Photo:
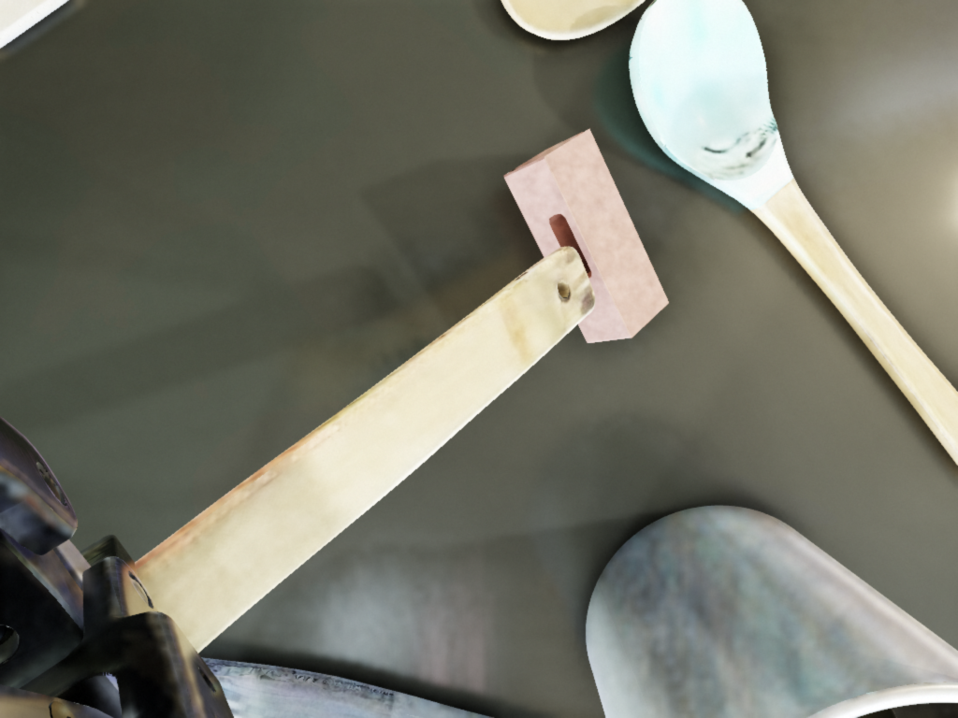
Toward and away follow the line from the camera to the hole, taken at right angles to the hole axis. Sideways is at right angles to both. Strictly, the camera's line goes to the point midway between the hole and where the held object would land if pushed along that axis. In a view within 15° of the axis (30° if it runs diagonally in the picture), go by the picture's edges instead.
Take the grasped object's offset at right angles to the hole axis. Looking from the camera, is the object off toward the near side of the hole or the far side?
Near side

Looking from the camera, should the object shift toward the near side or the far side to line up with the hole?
Far side

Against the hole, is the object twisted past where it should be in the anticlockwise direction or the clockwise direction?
clockwise

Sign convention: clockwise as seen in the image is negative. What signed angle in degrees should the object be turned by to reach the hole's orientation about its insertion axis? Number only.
3

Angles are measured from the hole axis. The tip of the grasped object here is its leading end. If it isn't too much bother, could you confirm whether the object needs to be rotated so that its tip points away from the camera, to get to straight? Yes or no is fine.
No

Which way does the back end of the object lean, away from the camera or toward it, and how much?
Toward the camera, 10 degrees.

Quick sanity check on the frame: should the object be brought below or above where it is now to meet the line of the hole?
Above

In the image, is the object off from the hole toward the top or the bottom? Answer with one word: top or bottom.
bottom
